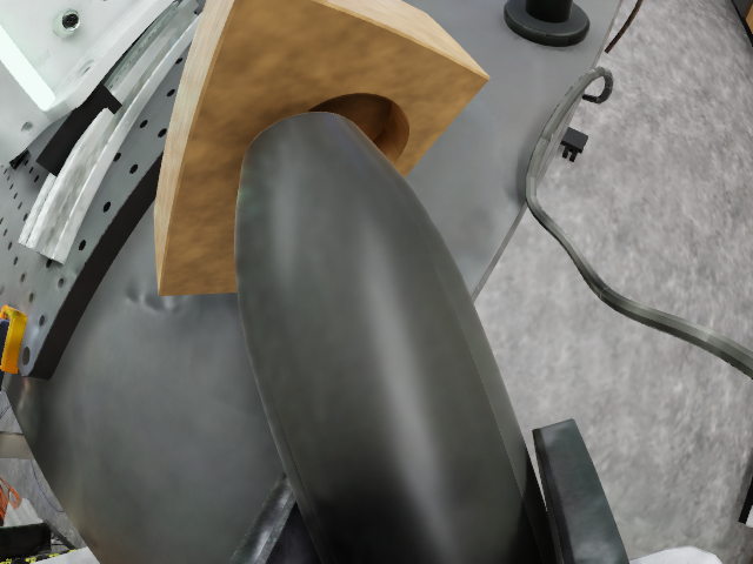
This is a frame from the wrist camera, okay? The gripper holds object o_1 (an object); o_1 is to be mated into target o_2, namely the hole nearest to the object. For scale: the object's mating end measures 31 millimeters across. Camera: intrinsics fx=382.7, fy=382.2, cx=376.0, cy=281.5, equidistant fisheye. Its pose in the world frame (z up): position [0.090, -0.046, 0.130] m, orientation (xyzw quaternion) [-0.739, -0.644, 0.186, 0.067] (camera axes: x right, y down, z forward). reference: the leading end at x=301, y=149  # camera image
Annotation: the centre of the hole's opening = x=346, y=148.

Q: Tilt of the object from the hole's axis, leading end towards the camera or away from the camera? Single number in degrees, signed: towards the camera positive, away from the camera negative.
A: 8
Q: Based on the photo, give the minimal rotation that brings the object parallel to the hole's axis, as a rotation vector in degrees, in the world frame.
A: [2, -8, 2]
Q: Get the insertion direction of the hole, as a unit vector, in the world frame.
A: [-0.97, -0.25, 0.00]
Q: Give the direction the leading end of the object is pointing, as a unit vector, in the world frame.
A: [-0.97, -0.21, 0.14]
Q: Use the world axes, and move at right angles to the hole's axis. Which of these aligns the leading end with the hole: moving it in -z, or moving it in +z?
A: -z
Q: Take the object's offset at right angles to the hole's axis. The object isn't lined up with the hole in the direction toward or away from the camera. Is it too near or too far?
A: Too near
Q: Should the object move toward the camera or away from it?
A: away
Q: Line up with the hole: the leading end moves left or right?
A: right
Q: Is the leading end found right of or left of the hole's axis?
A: left
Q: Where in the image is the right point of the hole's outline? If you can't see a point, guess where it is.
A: x=409, y=125
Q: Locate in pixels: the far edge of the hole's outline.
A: x=358, y=186
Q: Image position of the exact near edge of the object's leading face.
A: x=282, y=113
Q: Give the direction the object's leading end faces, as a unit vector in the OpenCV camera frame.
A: [-0.33, -0.91, 0.25]
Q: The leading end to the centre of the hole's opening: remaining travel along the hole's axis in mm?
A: 4 mm
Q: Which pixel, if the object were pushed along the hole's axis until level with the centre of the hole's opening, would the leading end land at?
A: x=296, y=136
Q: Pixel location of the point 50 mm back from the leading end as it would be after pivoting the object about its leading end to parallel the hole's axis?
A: x=386, y=387
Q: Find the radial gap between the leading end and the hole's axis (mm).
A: 13 mm
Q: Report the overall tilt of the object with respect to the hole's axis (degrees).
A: 8°
